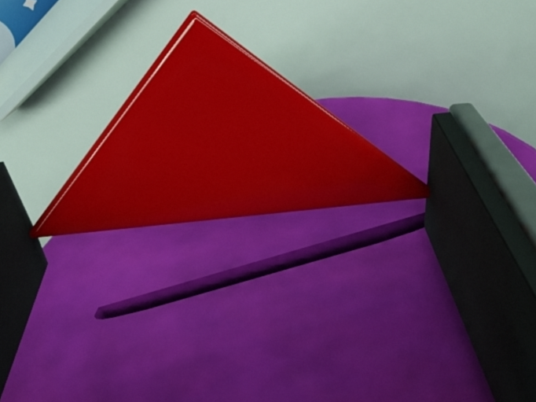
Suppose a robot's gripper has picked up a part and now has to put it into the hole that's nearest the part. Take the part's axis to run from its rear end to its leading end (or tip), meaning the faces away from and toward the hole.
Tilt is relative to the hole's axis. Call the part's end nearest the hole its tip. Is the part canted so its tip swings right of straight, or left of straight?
Left

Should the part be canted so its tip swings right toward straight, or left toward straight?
Right

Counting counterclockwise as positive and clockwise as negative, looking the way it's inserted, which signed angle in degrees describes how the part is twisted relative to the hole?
-3°

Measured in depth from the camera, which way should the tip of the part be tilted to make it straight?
Away from the camera

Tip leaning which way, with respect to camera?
Toward the camera.

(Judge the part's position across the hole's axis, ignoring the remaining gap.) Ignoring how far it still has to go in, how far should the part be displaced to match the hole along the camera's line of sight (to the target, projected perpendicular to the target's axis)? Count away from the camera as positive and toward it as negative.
+8 mm

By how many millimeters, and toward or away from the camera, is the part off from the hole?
8 mm toward the camera.

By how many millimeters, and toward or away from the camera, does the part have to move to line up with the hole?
8 mm away from the camera.
